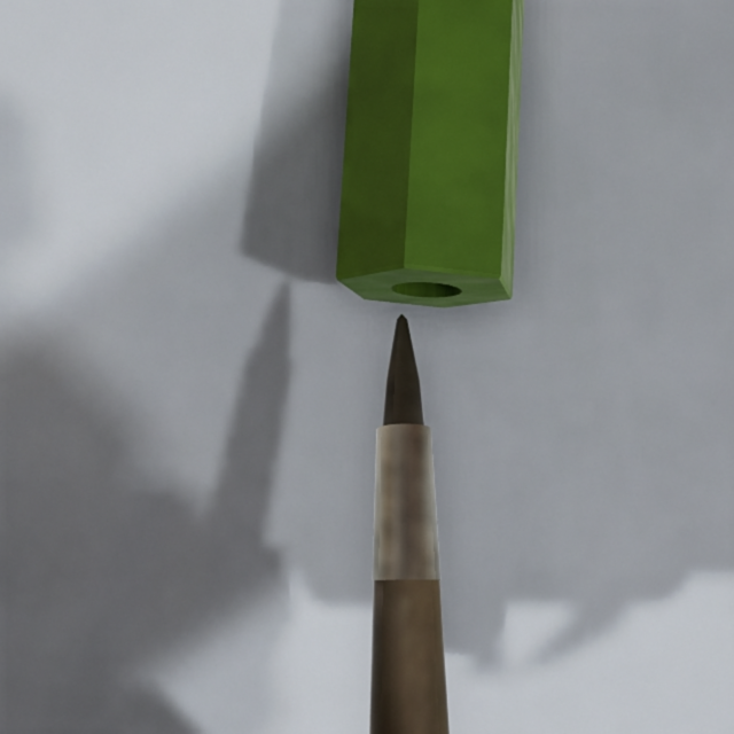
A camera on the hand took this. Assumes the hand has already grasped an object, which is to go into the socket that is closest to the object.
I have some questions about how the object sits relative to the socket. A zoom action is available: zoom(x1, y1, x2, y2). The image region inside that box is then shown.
zoom(290, 220, 610, 540)
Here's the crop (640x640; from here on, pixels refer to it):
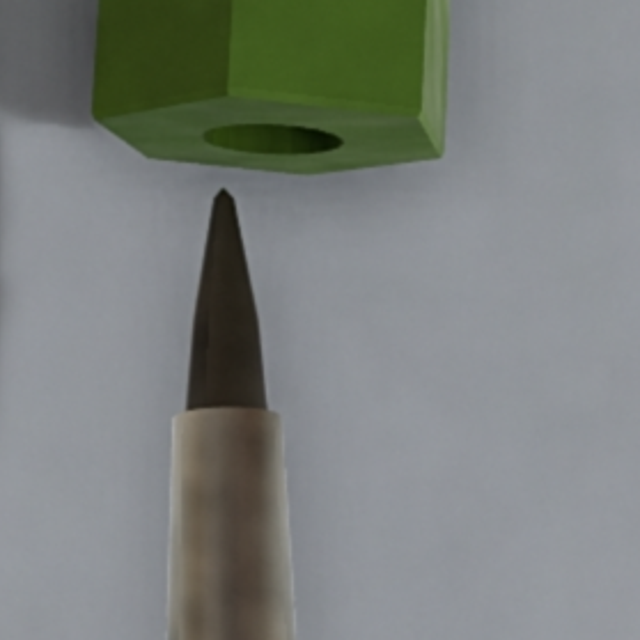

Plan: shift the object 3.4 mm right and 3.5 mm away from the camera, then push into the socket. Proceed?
No. Swing the object's rear end 4° left and 9° away from the camera, pivoting on its leading end. Then make that move, and guide it straight in.

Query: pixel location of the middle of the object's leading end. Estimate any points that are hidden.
(223, 186)

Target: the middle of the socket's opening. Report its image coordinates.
(272, 139)

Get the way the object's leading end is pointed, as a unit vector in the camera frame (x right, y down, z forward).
[-0.01, -0.96, 0.27]

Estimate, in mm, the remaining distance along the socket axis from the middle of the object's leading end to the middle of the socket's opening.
4.3 mm

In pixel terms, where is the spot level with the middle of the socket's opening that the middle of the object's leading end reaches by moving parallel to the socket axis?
(226, 127)

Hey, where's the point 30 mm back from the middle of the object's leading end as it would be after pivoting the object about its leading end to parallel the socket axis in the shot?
(199, 612)

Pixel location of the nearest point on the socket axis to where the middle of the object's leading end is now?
(269, 197)
